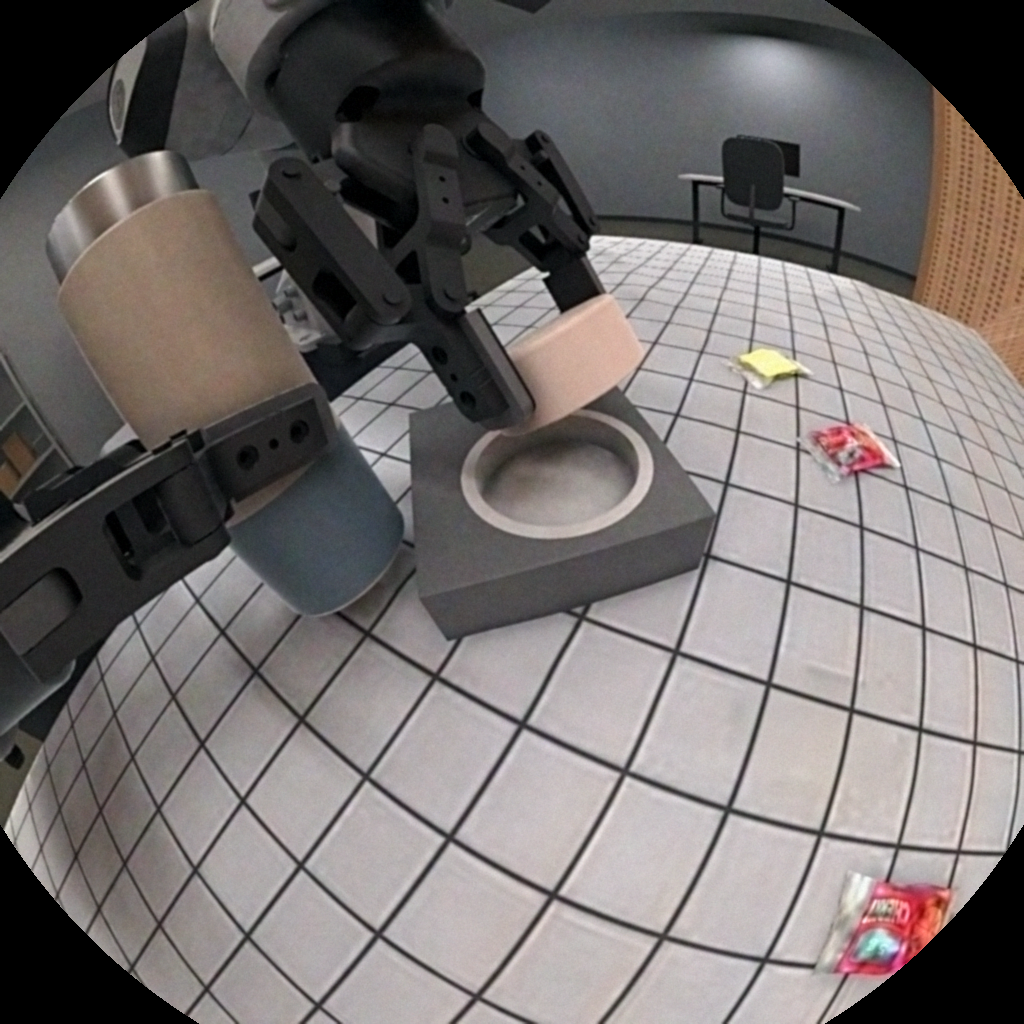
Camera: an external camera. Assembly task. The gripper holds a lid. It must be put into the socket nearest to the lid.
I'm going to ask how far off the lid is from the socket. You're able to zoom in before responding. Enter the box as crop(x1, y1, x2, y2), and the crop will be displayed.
crop(400, 280, 730, 610)
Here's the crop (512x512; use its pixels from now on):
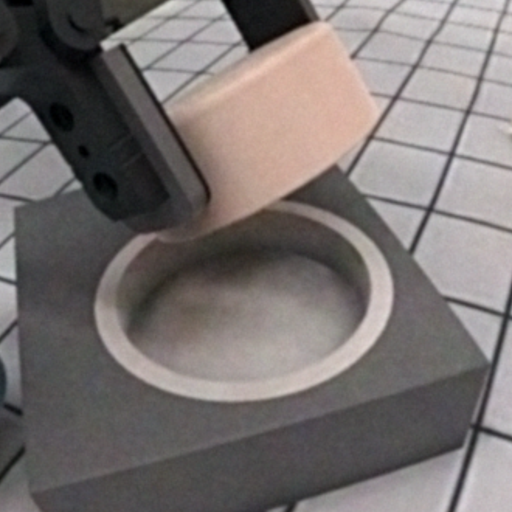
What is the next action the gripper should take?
Swing the lid's rear end 25.1° to the right and 18.6° toward the viewer, pivoting on its lower end. Move the lid 8.8 mm to the left and 13.7 mm toward the viewer. Then push it straight in.
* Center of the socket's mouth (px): x=242, y=282
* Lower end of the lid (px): x=266, y=170
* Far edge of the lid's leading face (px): x=274, y=140
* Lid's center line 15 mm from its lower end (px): x=234, y=119
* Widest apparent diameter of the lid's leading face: 254 px
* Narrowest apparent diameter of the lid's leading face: 55 px
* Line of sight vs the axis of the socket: 49.1°
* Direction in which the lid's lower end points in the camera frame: [0.54, 0.76, 0.37]
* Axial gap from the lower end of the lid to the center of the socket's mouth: 24.6 mm
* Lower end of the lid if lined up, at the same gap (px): x=232, y=203
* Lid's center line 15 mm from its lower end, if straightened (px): x=261, y=117
